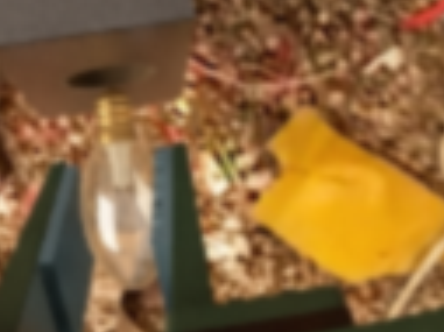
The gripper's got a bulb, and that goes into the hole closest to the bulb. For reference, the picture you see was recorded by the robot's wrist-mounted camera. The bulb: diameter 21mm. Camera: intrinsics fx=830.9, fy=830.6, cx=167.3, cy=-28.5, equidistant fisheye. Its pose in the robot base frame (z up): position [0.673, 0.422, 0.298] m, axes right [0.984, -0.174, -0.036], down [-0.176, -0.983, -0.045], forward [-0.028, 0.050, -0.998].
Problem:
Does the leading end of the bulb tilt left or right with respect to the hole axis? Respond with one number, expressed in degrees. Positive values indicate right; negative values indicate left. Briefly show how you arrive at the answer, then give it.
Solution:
Leading end at [110, 89]
30 mm back along its center line: [125, 214]
If it were straight, that would be at [129, 214]
The difference has a component of 3.3 px left
At about 4.34 px/mm, that's 3.3 / 4.34 = 0.8 mm
Its back end leans asin(0.8 / 30) = 2° that way, so its leading end points right
Answer: 2
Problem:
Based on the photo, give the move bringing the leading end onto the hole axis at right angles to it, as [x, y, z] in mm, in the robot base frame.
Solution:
[-0.9, -2.3, -7.6]
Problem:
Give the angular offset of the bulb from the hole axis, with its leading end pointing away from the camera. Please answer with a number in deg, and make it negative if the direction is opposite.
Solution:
1
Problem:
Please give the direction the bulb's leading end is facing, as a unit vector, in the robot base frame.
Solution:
[0.02, 0.95, -0.30]
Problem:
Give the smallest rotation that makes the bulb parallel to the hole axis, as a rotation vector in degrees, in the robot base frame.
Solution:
[1, 0, 1]
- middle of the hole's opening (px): [109, 77]
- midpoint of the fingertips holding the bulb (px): [127, 199]
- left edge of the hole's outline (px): [65, 83]
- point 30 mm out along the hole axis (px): [126, 196]
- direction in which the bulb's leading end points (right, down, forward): [-0.13, -0.93, 0.35]
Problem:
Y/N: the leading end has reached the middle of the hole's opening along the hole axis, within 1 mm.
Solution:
no
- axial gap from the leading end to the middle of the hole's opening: 4.8 mm
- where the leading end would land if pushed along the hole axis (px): [107, 69]
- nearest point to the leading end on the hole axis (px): [111, 95]
